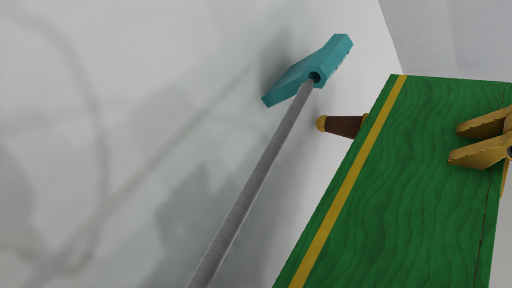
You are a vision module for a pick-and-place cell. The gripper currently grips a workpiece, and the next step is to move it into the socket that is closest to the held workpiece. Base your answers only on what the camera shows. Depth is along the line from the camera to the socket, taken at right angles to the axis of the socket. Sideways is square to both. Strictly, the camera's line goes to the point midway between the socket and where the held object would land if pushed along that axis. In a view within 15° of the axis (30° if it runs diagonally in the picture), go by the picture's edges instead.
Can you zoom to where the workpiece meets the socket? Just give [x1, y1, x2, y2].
[260, 10, 360, 110]
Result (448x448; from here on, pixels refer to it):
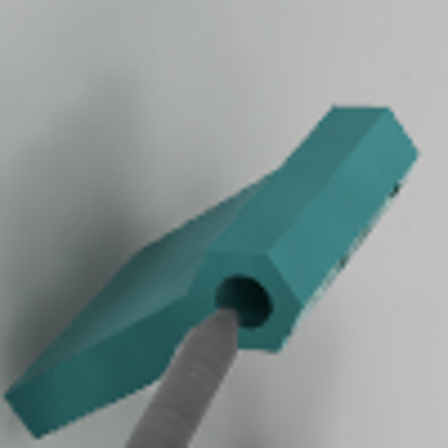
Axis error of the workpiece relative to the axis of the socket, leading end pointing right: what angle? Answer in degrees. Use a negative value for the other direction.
-6
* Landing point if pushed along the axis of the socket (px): (253, 285)
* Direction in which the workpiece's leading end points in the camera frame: [0.38, -0.63, 0.68]
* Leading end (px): (228, 316)
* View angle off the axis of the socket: 36°
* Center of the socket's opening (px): (243, 302)
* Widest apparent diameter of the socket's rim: 60 px
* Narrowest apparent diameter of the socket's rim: 49 px
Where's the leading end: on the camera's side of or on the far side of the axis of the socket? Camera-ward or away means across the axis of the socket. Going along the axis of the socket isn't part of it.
Camera's side
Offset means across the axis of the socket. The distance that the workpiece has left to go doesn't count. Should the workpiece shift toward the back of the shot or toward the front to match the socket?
Toward the back
